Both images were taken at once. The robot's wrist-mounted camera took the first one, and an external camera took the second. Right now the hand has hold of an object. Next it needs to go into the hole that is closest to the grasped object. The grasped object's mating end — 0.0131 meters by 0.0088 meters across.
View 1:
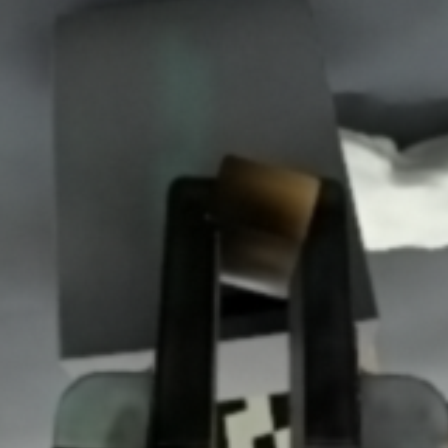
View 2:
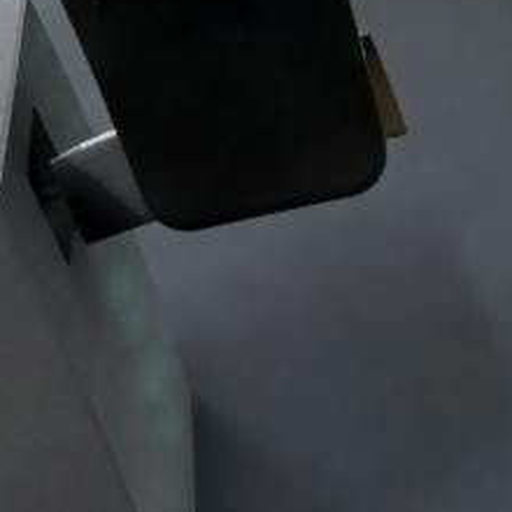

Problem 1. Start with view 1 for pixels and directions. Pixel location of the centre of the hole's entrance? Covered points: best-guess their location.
(256, 281)
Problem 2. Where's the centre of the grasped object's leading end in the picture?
(256, 264)
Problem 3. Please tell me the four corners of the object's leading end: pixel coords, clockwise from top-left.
(225, 230), (301, 251), (288, 300), (210, 278)
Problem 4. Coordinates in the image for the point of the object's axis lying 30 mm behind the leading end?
(264, 201)
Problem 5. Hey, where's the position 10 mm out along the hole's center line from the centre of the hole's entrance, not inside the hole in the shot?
(255, 257)
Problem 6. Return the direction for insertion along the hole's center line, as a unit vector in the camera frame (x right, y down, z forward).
[0.00, 0.56, 0.83]
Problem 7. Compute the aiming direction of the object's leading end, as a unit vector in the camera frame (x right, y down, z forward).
[-0.06, 0.46, 0.89]
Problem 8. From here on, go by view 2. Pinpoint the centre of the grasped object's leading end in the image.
(83, 192)
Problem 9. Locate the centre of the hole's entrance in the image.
(51, 182)
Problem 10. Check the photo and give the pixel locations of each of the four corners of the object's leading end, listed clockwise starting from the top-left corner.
(47, 161), (80, 143), (113, 219), (86, 247)
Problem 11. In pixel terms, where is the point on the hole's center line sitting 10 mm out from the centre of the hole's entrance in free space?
(146, 155)
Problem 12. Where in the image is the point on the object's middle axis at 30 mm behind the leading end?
(365, 86)
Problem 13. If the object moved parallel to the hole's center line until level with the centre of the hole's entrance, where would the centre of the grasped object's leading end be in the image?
(58, 199)
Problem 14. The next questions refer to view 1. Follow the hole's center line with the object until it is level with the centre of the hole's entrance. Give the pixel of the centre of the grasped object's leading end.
(256, 271)
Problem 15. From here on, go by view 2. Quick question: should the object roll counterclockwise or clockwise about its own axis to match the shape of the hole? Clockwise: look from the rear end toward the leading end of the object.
Counterclockwise
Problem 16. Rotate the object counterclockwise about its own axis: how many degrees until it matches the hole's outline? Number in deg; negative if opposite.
23
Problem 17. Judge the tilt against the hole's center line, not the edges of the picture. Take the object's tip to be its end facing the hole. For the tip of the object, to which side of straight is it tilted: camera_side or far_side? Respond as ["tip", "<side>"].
["tip", "far_side"]
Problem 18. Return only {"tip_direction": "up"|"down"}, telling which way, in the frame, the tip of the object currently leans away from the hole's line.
{"tip_direction": "down"}
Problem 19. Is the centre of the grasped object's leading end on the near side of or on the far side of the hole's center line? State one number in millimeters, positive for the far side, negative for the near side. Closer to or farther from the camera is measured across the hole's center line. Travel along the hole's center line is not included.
0.6
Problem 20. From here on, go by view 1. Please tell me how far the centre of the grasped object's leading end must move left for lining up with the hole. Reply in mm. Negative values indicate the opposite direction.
0.2
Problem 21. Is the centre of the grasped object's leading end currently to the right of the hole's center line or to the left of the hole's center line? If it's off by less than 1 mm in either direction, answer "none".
none
